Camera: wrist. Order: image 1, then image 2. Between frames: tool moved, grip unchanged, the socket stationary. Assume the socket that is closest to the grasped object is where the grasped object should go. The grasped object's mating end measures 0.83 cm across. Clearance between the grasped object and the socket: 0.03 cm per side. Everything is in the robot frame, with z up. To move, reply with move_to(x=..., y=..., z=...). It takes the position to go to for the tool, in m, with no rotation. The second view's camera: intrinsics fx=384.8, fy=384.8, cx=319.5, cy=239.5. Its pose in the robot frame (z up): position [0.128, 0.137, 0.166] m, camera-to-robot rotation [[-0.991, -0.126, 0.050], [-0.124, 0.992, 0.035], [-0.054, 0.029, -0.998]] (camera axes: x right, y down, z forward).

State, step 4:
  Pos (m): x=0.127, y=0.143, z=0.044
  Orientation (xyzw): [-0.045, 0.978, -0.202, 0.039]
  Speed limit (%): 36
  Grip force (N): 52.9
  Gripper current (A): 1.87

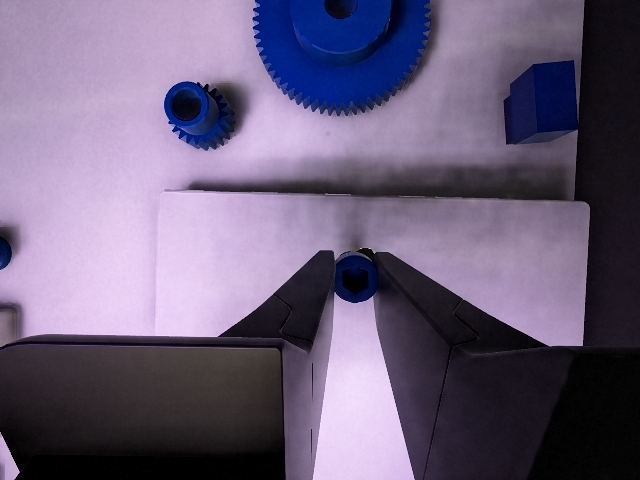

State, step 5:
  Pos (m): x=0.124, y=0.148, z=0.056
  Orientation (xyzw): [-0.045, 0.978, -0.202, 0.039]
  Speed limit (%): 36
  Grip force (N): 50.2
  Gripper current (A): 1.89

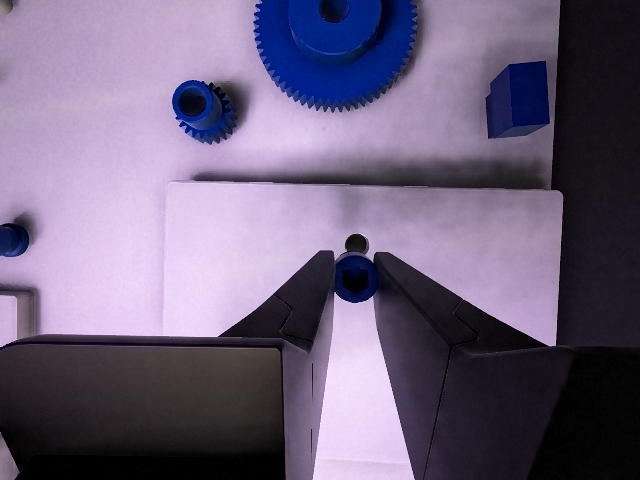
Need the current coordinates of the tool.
x=0.124, y=0.148, z=0.056

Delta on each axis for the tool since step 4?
x=-0.003, y=0.005, z=0.012
